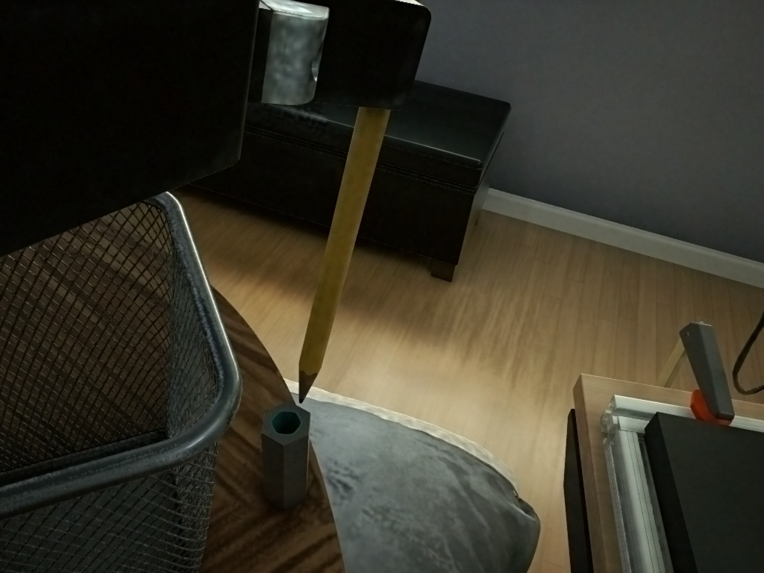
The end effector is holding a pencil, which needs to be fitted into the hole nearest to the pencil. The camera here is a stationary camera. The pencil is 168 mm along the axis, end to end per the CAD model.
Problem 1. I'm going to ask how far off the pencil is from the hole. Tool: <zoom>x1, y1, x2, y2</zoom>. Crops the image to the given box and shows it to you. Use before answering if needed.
<zoom>230, 350, 350, 470</zoom>
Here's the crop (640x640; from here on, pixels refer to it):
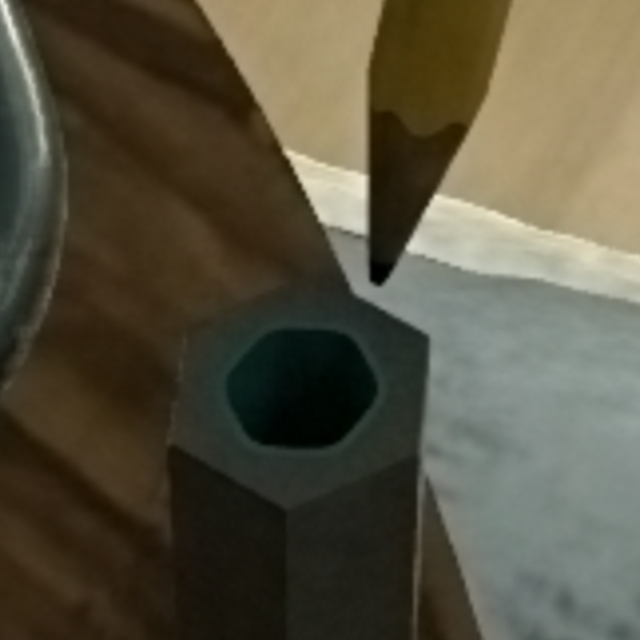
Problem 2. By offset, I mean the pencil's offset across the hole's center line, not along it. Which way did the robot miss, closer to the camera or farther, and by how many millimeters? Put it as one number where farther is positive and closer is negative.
+7.1 mm
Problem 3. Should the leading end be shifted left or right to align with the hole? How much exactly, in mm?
left, 4.6 mm
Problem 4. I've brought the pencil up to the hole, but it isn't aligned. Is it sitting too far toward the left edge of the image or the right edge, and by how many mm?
The right edge, 4.6 mm
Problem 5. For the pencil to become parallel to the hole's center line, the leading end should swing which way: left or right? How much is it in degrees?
right, 9°
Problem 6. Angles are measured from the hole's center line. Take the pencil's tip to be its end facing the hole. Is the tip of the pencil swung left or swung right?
It's swung left.
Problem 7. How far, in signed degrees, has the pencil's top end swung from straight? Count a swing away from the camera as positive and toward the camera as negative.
+5°
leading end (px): [376, 282]
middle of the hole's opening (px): [301, 387]
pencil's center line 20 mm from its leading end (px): [432, 60]
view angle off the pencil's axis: 42°
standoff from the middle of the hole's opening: 1.1 mm
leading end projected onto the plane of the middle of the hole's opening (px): [376, 292]
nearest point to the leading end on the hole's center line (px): [301, 377]
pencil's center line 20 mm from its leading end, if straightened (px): [382, 81]
